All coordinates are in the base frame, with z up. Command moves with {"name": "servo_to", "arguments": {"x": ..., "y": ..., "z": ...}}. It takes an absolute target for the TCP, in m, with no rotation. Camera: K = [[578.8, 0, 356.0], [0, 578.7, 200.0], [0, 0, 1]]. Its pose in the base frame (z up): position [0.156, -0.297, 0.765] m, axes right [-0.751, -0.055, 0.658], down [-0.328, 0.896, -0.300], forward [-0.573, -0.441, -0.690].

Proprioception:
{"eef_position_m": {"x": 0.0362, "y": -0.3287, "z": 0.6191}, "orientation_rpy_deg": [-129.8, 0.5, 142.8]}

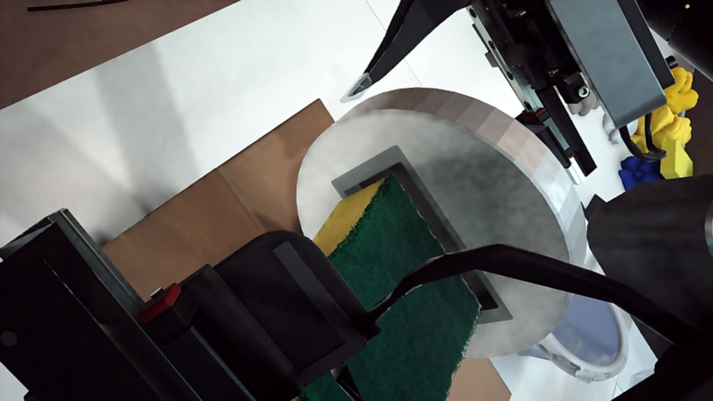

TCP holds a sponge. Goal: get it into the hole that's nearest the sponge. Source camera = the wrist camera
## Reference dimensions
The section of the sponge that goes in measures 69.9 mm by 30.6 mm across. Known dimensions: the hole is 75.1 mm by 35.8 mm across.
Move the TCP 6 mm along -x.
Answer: {"name": "servo_to", "arguments": {"x": 0.0302, "y": -0.3287, "z": 0.6191}}
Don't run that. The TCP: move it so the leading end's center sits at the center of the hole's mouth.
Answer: {"name": "servo_to", "arguments": {"x": 0.0319, "y": -0.3316, "z": 0.6192}}
